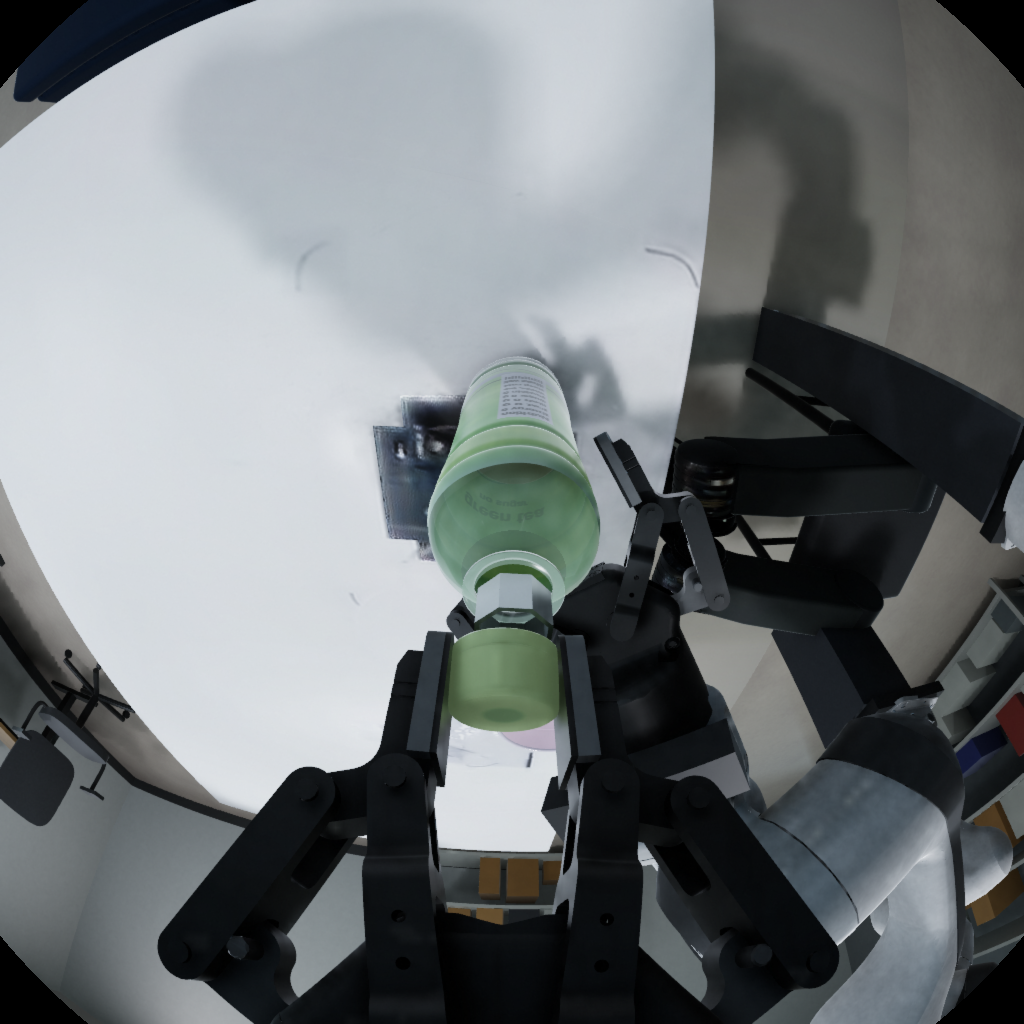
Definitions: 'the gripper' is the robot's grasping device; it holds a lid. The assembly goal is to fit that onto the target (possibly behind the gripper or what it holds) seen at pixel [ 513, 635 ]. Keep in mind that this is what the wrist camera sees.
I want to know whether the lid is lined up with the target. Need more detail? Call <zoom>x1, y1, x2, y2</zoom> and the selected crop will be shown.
<zoom>410, 560, 610, 760</zoom>
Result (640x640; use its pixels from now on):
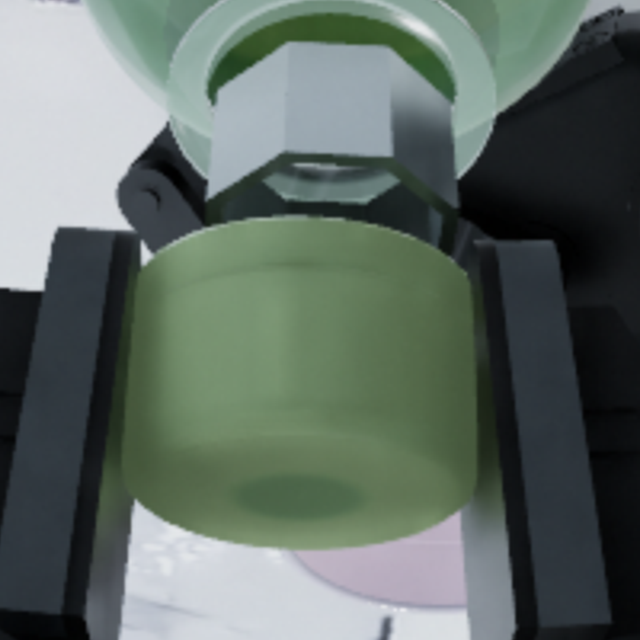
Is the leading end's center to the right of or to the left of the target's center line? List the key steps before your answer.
Leading end at x=303, y=305, target at x=330, y=242
Gap along the axis ≈ 7.4 mm
Pushed straight on, it lands at x=305, y=242
Its miss has a component of 24.7 px left
Scale that way ≈ 11.19 px/mm
Offset = 24.7 / 11.19 = 2.2 mm
Answer: Left
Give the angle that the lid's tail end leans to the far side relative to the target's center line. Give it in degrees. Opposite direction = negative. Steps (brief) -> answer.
If it were straight, the lid would be seen about 50° from end-on
It's seen about 61° from end-on
Its tail end leans 61 - 50 = 11° to the far side, so its leading end points to the near side
Answer: +11
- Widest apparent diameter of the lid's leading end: 339 px
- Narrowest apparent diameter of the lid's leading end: 160 px
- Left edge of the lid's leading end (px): x=134, y=299
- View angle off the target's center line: 47°
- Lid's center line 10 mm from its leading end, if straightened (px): x=300, y=397
